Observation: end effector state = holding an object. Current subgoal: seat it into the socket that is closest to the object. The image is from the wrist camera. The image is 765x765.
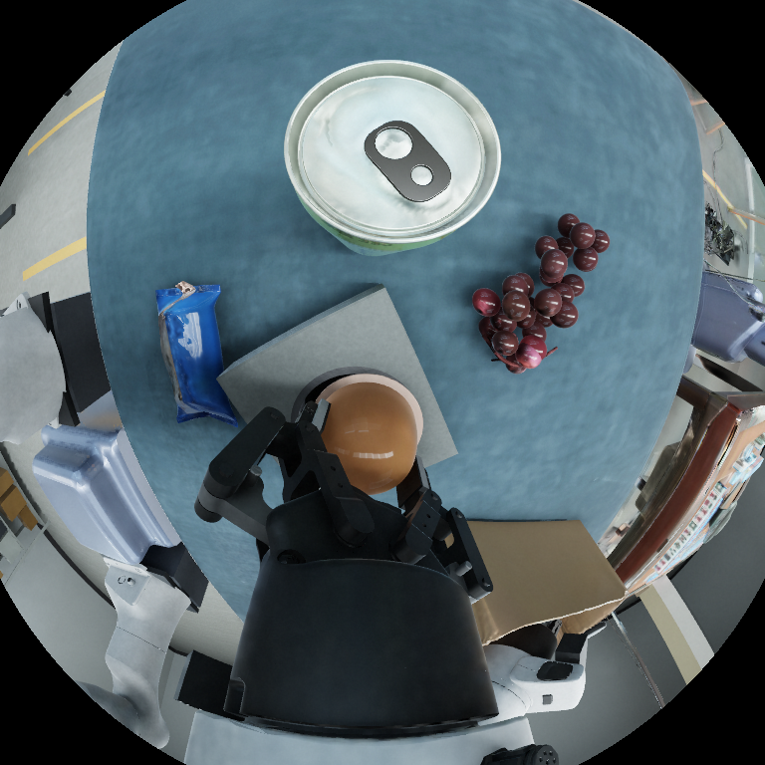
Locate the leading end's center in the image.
[366, 426]
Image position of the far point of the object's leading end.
[366, 471]
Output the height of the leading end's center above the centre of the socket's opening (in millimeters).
3.8
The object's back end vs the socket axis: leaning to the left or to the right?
Left
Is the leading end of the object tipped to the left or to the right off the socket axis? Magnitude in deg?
2° right
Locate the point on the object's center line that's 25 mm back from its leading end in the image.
[366, 446]
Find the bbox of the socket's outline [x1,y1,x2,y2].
[297, 373, 413, 472]
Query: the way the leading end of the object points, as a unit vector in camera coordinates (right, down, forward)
[-0.04, -0.36, 0.93]
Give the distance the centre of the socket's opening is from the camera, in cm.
21.7 cm
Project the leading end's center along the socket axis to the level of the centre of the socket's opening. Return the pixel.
[366, 424]
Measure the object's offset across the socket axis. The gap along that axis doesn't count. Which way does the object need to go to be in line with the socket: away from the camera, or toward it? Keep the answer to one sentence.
It needs to go away from the camera.
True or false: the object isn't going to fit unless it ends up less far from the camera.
False
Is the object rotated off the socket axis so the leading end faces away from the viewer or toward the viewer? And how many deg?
3° away
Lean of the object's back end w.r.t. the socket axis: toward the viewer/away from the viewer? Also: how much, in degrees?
3° toward
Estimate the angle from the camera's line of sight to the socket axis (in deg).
33
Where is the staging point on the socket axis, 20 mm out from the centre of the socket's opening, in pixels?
[355, 444]
